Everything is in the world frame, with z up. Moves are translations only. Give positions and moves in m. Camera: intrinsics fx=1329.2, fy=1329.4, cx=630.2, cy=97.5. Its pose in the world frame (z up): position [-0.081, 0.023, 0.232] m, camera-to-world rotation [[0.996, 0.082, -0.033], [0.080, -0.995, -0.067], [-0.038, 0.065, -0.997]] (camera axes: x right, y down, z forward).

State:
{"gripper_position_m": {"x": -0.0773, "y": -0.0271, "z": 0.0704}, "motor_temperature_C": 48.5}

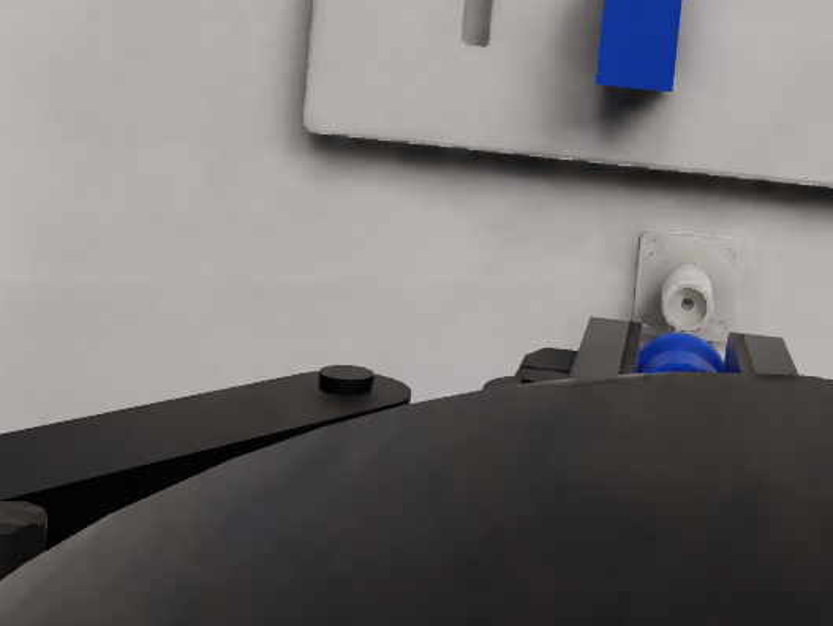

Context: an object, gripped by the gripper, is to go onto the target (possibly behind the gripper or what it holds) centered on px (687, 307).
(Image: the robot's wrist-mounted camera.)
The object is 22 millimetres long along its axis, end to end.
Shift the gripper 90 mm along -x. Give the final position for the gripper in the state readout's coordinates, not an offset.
{"x": -0.1673, "y": -0.0271, "z": 0.0704}
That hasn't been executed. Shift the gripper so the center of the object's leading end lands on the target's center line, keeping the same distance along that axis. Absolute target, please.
{"x": -0.0760, "y": -0.0242, "z": 0.0704}
